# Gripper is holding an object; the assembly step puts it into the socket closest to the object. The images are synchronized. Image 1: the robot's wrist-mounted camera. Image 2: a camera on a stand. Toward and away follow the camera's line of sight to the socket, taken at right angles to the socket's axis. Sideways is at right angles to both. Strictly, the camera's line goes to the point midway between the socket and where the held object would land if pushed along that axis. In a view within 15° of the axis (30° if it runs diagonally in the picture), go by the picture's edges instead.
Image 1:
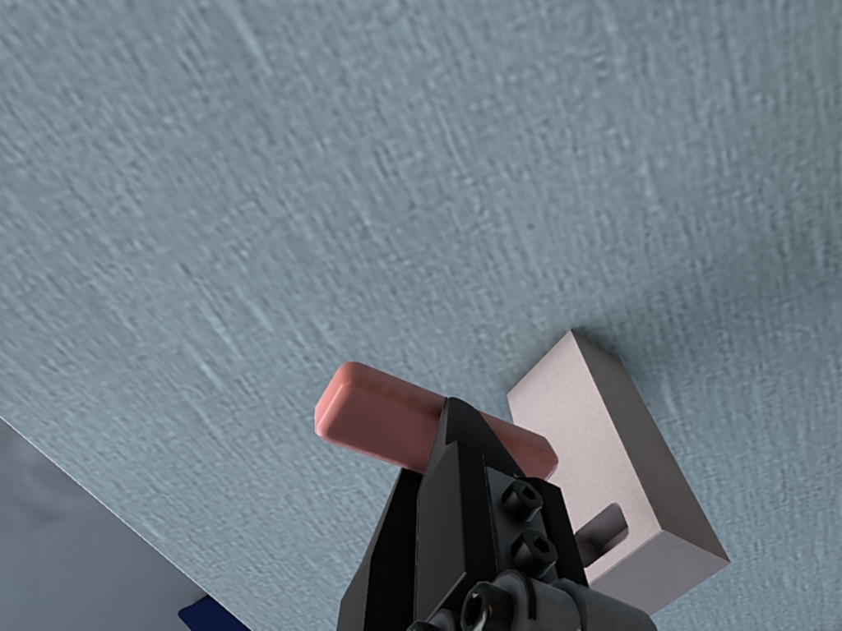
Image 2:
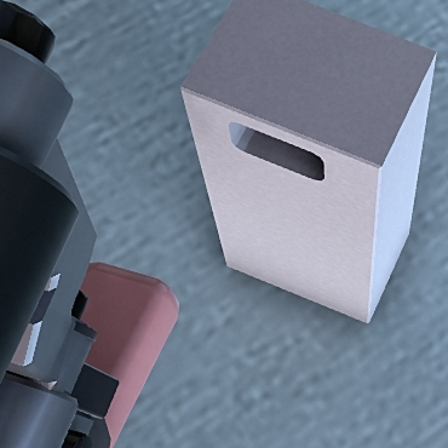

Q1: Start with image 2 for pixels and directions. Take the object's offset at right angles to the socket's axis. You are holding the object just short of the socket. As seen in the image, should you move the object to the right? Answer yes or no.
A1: Yes

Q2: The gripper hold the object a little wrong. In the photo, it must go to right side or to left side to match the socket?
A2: Right side

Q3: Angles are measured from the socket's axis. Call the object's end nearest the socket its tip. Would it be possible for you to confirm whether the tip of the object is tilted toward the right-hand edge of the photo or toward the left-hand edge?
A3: It is tilted toward the left-hand edge.

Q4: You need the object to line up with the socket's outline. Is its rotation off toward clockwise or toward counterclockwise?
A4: It's off toward counterclockwise.

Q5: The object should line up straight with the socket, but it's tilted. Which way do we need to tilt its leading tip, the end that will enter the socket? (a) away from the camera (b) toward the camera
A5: b

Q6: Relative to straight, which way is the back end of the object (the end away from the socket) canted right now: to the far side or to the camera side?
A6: Camera side

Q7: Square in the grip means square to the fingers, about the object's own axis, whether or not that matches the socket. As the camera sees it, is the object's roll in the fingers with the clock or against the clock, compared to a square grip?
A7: against the clock
